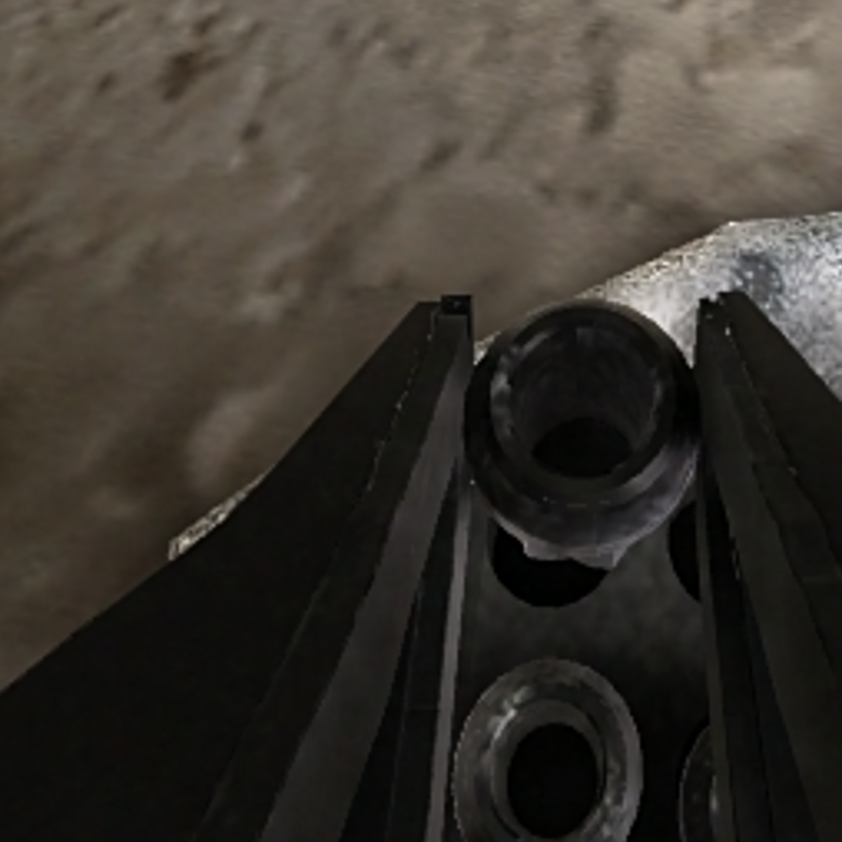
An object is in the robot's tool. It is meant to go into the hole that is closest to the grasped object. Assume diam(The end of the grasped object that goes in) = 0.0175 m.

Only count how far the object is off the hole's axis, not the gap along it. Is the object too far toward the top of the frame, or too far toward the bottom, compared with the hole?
Too far toward the bottom
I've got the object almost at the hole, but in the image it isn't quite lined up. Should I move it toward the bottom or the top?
top
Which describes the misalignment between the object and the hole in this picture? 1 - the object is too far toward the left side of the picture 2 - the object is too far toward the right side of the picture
2
